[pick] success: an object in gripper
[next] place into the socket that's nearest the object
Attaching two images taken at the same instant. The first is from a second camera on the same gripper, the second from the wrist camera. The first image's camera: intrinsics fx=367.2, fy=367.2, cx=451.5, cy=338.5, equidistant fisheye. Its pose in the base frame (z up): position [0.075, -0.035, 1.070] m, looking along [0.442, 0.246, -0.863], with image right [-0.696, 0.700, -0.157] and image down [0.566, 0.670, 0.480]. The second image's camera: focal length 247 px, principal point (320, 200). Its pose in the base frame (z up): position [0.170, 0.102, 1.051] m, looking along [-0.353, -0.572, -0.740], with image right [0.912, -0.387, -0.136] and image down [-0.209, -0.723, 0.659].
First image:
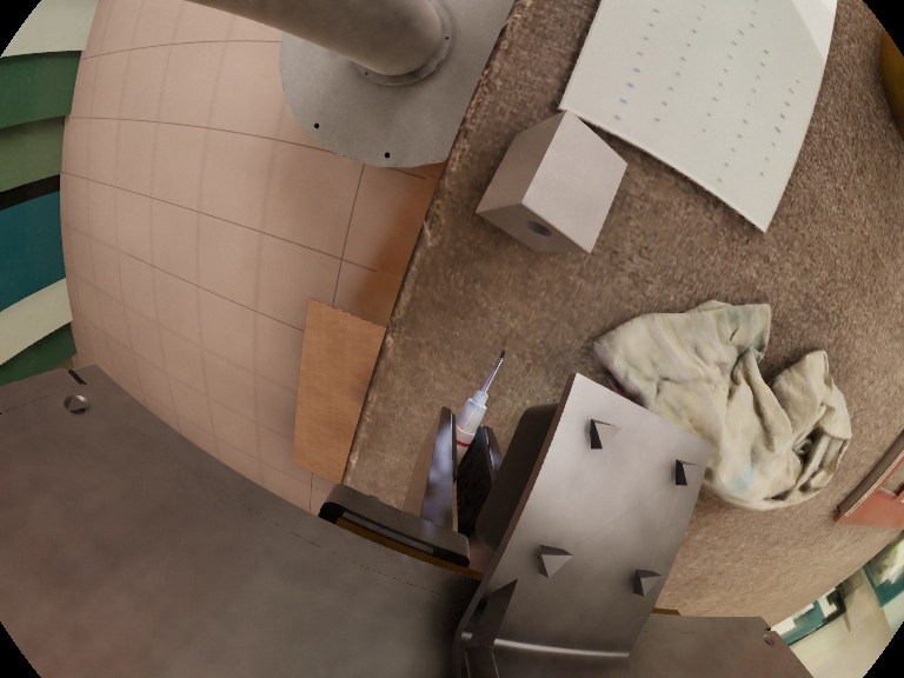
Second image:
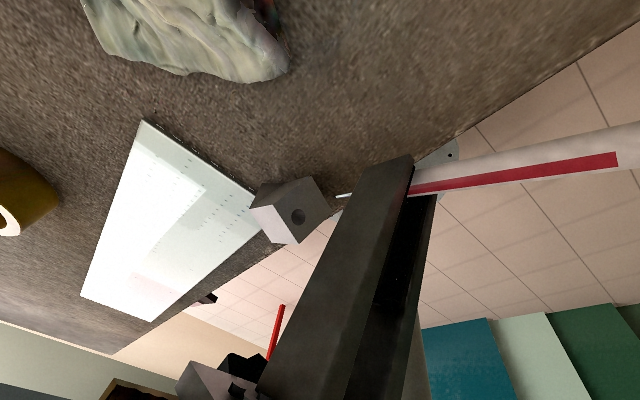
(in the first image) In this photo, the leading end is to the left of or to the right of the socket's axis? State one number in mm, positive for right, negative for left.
9.4
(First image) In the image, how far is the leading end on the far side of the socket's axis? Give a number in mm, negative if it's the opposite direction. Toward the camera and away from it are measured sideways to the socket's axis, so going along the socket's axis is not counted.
5.7
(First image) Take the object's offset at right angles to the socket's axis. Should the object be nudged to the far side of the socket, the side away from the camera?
No
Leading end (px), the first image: (504, 350)
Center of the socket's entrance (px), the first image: (537, 228)
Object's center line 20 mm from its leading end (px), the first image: (482, 394)
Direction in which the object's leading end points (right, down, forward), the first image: [0.45, -0.89, -0.06]
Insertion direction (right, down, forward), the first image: [0.44, -0.89, -0.06]
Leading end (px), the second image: (333, 197)
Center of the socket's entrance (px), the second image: (298, 217)
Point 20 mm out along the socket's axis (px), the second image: (313, 215)
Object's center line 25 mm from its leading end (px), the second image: (365, 191)
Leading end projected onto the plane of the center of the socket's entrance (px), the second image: (290, 204)
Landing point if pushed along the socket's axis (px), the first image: (557, 242)
